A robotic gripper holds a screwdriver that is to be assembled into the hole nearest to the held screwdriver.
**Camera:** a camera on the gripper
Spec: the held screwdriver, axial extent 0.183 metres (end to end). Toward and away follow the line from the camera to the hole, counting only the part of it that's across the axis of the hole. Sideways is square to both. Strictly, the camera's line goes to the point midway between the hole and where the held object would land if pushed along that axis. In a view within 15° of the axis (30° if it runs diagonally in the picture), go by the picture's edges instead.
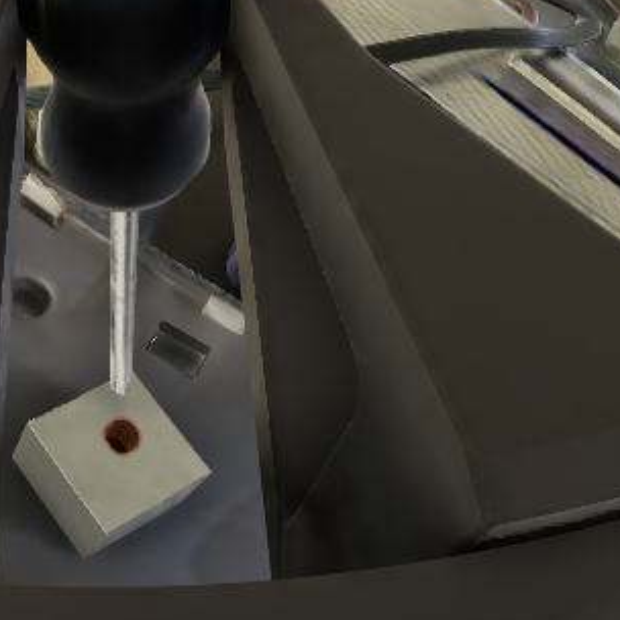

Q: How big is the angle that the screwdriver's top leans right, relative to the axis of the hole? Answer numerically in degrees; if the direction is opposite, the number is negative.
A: -11
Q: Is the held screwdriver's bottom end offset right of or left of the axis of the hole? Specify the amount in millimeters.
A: Left, 4.9 mm
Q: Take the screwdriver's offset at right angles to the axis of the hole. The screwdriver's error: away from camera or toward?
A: Away from the camera.
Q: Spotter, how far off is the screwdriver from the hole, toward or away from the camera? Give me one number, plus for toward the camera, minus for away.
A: -7.7 mm
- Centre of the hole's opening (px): [122, 436]
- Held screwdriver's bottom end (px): [120, 395]
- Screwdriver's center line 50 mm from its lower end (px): [118, 282]
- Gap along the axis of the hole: 0.7 mm
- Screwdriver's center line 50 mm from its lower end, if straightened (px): [184, 289]
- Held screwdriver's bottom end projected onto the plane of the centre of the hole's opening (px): [120, 396]
